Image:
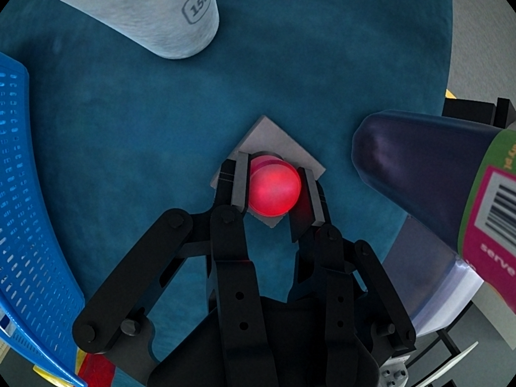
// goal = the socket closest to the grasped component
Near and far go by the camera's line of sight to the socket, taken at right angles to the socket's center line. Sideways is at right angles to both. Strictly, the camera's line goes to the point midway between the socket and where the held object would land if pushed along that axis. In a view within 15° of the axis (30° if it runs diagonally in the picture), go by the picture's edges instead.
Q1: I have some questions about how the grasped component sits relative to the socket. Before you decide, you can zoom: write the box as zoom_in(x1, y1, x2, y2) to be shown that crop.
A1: zoom_in(220, 120, 320, 220)
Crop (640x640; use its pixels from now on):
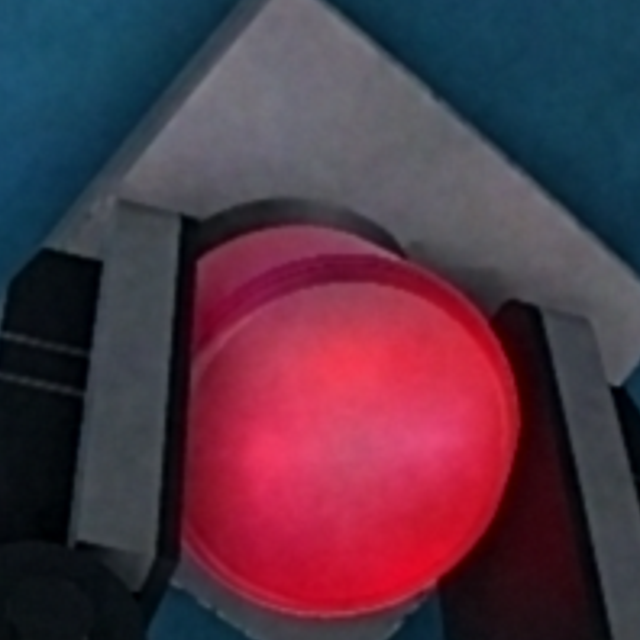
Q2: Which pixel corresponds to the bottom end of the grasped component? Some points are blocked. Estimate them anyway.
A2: [295, 388]
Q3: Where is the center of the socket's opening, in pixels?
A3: [284, 358]
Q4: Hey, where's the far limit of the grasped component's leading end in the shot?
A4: [350, 529]
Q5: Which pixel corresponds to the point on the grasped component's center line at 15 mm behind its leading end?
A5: [334, 432]
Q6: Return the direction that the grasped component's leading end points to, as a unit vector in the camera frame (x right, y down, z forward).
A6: [-0.17, -0.29, 0.94]
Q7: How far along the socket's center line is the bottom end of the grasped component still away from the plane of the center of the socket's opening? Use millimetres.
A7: 9.6 mm
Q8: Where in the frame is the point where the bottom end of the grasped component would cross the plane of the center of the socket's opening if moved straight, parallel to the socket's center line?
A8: [283, 357]
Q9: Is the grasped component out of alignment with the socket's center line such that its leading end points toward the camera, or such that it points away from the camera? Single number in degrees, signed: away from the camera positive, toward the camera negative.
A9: 3
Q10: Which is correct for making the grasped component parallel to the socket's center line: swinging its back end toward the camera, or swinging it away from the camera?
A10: Away
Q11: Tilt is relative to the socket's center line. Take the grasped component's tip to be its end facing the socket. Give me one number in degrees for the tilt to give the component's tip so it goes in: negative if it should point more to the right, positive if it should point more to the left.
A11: -6°
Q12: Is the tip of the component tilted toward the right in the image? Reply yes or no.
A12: no
